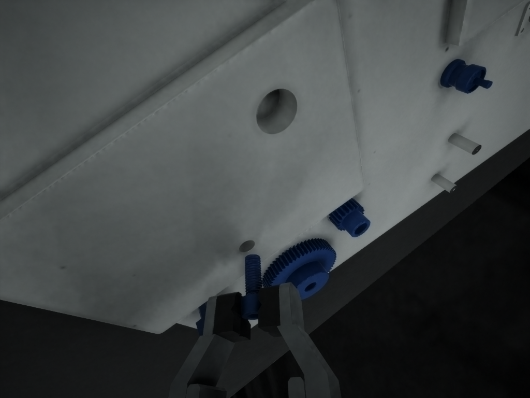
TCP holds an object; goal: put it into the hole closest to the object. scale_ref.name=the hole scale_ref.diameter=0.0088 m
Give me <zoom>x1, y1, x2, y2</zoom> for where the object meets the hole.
<zoom>220, 210, 330, 320</zoom>
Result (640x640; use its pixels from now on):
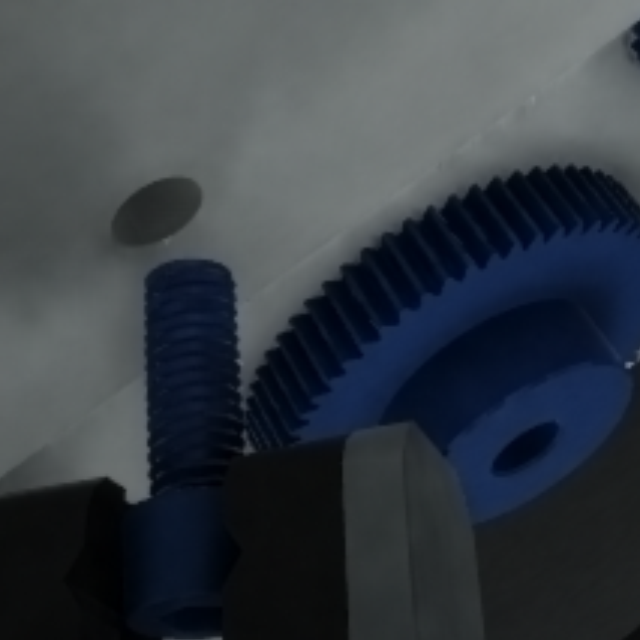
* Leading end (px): (189, 279)
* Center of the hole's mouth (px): (158, 213)
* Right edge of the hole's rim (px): (200, 188)
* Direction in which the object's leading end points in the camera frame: [-0.08, -0.78, 0.63]
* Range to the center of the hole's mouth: 14.1 cm
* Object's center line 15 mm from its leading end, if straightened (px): (263, 416)
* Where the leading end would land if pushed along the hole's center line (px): (160, 223)
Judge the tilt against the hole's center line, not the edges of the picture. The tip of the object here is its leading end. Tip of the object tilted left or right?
Right
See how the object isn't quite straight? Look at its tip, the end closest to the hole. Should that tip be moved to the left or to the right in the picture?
Left
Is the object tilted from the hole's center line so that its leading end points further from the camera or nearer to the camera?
Nearer
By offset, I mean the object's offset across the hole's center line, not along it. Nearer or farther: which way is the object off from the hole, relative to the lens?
Farther
